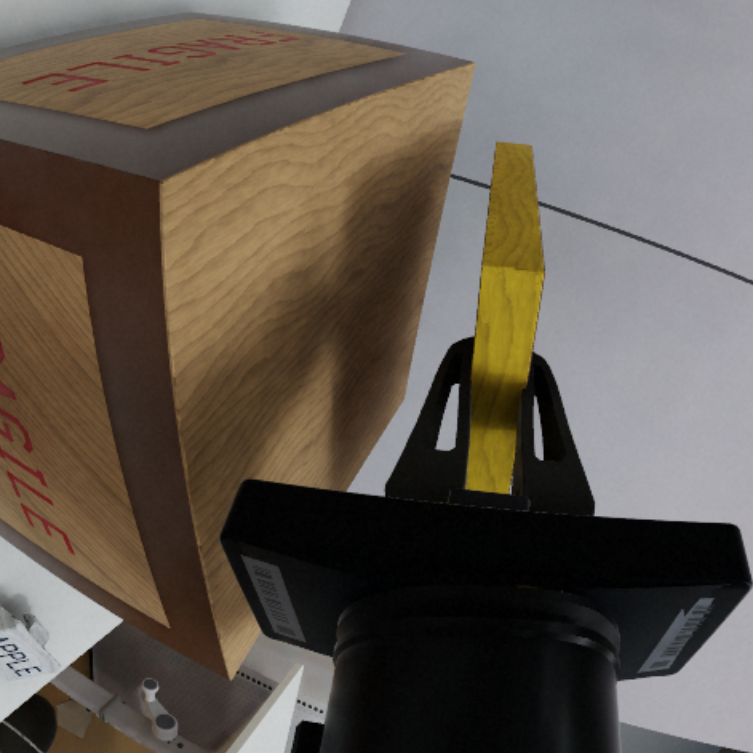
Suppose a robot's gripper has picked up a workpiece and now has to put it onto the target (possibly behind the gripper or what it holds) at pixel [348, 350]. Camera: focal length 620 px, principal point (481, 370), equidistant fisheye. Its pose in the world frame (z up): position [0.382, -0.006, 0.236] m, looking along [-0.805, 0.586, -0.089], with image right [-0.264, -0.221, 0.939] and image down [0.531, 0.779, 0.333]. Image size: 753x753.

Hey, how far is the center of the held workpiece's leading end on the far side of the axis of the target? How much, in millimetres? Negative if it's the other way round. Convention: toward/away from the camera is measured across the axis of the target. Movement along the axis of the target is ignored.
24
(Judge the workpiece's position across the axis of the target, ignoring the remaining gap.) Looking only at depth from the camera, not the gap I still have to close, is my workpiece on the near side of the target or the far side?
It's on the far side.
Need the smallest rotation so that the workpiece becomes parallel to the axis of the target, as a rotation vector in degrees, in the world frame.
[-8, 13, 0]
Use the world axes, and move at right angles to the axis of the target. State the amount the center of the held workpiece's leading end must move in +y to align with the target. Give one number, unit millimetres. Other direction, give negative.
-12
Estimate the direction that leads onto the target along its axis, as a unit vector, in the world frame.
[0.00, 0.00, -1.00]
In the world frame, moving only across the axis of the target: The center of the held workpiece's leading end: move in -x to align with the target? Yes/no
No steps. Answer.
No
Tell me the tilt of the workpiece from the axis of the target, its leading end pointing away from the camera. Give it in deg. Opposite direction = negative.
-5
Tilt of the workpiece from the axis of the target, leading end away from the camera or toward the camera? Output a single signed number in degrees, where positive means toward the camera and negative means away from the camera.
5
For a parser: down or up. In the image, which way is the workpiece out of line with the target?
up
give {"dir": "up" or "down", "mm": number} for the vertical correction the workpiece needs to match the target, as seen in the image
{"dir": "down", "mm": 3}
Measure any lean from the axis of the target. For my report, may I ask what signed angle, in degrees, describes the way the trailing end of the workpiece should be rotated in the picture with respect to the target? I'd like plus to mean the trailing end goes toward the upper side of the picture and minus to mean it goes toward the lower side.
-14°
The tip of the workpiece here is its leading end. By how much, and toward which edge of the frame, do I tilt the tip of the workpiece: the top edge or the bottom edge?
14° toward the top edge
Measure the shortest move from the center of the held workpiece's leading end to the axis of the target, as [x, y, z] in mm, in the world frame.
[21.3, -12.2, 0.0]
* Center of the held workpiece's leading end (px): (471, 385)
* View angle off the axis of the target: 73°
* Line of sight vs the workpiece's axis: 90°
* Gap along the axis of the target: 46 mm
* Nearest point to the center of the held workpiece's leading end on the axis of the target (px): (462, 391)
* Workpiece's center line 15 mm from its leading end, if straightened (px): (505, 397)
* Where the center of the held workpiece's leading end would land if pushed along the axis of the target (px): (367, 348)
